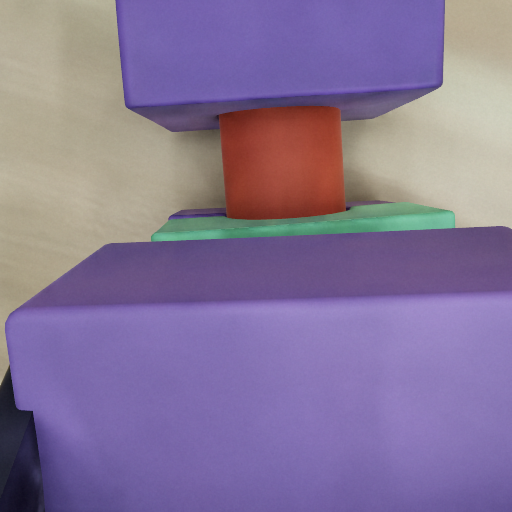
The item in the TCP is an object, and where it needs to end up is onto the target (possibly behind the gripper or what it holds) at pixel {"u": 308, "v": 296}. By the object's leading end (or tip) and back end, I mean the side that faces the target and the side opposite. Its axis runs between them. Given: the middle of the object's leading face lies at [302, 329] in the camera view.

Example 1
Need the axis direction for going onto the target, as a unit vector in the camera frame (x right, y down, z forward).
[-0.03, -0.14, 0.99]
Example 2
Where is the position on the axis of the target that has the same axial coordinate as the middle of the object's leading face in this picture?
[327, 329]
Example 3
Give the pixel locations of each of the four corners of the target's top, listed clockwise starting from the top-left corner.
[149, 233], [457, 210], [460, 356], [164, 380]
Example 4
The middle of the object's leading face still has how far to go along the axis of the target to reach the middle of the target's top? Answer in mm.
Hard to tell when looking along the axis: probably 26 to 41 mm. A look from the side would settle it.
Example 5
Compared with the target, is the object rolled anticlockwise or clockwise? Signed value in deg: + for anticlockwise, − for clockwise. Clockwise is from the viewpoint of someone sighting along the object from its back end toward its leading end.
-1.0
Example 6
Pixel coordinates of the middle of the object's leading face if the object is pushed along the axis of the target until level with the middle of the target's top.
[289, 297]
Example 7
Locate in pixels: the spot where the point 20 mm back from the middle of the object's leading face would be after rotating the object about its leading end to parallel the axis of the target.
[316, 364]
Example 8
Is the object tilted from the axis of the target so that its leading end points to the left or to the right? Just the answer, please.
Right
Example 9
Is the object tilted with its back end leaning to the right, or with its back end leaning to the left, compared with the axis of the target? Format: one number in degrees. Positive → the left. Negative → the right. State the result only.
4.5
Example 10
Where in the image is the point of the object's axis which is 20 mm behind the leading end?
[306, 377]
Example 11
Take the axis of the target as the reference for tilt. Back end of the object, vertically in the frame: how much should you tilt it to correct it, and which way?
6.3°, up
